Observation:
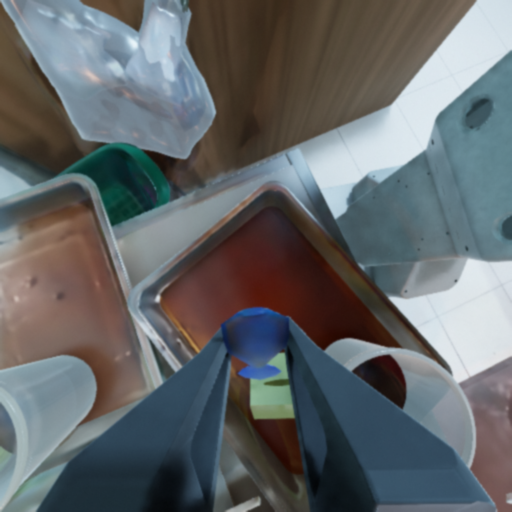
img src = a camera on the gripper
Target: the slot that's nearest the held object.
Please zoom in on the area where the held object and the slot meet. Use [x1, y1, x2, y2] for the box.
[180, 240, 370, 430]
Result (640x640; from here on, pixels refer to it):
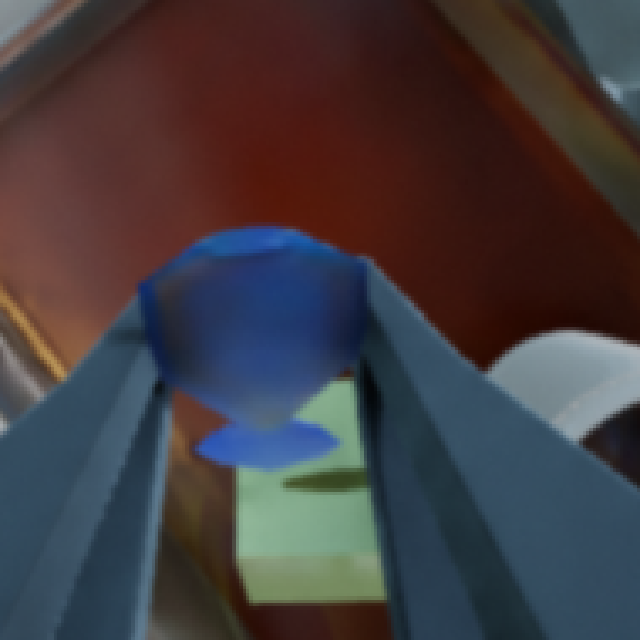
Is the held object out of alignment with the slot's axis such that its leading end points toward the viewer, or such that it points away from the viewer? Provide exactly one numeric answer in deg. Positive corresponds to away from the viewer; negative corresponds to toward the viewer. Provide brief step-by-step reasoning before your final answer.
Leading end at (270,463)
50 mm back along its center line: (266,415)
If it were straight, that would be at (256,372)
The difference has a component of 42.1 px toward the viewer
At about 5.31 px/mm, that's 42.1 / 5.31 = 7.9 mm
Its rear end leans asin(7.9 / 50) = 9° that way, so its leading end points away from the viewer
Answer: 9
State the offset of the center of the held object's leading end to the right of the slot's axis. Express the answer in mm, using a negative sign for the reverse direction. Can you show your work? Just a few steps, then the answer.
Leading end at (270,463), slot at (341,480)
Gap along the axis ≈ 28.5 mm
Pushed straight in, it lands at (276,500)
Its miss has a component of 66.4 px to the left
Scale that way ≈ 3.56 px/mm
Offset = 66.4 / 3.56 = 18.7 mm
Answer: -18.7
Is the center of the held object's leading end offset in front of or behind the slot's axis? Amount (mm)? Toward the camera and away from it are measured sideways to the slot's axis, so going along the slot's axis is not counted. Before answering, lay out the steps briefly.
Leading end at (270,463), slot at (341,480)
Gap along the axis ≈ 28.5 mm
Pushed straight in, it lands at (276,500)
Its miss has a component of 19.3 px toward the viewer
Scale that way ≈ 4.14 px/mm
Offset = 19.3 / 4.14 = 4.7 mm
Answer: in front, 4.7 mm
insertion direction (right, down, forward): [0.07, 0.77, 0.63]
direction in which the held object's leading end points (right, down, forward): [0.03, 0.66, 0.75]
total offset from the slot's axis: 19.2 mm
